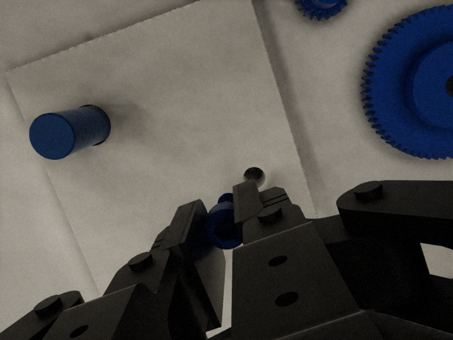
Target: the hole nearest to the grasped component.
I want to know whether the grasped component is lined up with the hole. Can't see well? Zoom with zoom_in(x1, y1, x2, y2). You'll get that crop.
zoom_in(160, 140, 290, 270)
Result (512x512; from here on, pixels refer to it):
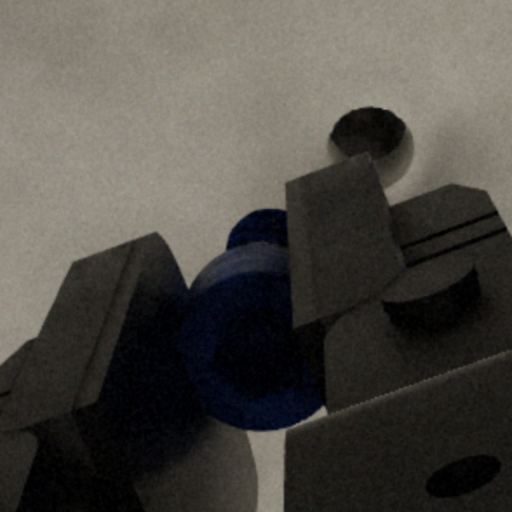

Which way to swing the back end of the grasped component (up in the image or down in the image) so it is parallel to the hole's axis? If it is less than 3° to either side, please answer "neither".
neither

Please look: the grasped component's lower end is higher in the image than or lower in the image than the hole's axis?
lower

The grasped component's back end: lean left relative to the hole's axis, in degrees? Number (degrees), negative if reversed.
0
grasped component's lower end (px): (271, 248)
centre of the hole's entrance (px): (370, 149)
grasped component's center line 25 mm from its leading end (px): (260, 346)
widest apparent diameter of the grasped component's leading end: 90 px
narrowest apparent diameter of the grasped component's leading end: 85 px
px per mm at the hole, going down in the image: 9.1
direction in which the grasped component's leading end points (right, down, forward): [0.04, -0.20, 0.98]

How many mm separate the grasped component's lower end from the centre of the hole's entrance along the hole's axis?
Hard to tell from nearly end-on: about 25 to 43 mm. A side view would help.
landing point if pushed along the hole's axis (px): (279, 159)
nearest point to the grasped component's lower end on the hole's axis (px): (383, 236)
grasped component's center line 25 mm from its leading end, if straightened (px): (261, 350)
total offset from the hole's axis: 9.8 mm
